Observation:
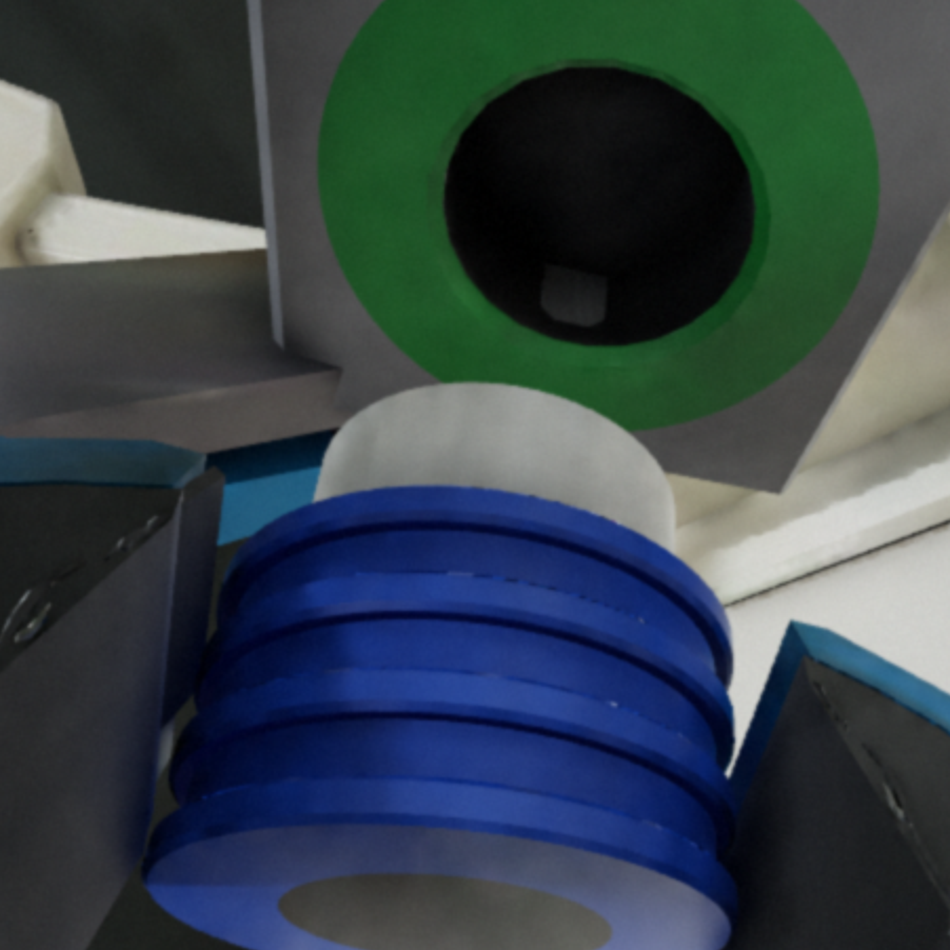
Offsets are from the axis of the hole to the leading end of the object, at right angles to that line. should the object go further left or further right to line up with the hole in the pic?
further right

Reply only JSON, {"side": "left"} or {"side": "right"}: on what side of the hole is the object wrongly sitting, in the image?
{"side": "left"}

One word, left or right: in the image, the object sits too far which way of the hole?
left

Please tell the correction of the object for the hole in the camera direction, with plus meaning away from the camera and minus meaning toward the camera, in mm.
-4.4 mm
